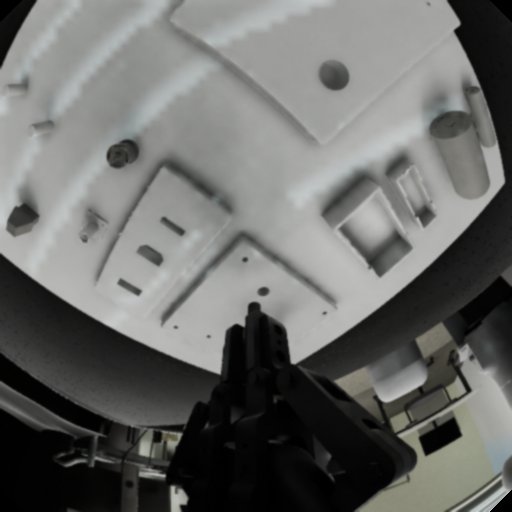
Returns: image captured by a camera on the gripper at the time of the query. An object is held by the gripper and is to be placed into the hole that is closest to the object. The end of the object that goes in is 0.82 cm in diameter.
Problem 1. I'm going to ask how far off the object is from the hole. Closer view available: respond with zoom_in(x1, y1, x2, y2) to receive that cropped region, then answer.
zoom_in(200, 230, 300, 330)
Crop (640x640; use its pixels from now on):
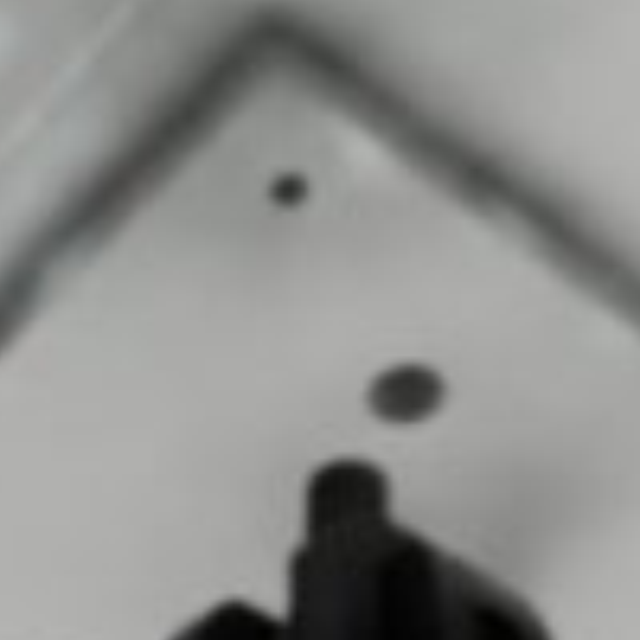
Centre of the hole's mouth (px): (405, 395)
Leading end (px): (347, 484)
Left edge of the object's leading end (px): (307, 487)
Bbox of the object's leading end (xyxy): [307, 456, 387, 510]
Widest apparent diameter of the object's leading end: 81 px
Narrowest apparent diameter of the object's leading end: 54 px
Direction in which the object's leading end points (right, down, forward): [0.00, -0.58, 0.81]
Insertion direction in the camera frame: [-0.10, -0.57, 0.82]
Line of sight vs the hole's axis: 44°
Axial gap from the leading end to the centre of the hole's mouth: 19.0 mm
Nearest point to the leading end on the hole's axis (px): (427, 517)
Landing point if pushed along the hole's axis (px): (332, 360)
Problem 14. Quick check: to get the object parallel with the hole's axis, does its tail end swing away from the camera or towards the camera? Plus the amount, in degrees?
Hard to tell from this view: probably between 11° towards and 19° away. A closer look or another angle would help.
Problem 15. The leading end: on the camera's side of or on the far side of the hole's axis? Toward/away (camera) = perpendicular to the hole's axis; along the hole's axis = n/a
Camera's side
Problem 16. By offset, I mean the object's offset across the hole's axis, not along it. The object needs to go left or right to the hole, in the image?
Right
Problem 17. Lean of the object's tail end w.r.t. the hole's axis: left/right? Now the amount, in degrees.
Unclear from this view: probably between 23° left and 8° right. A closer look or another angle would help.
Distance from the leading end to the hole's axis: 10.3 mm
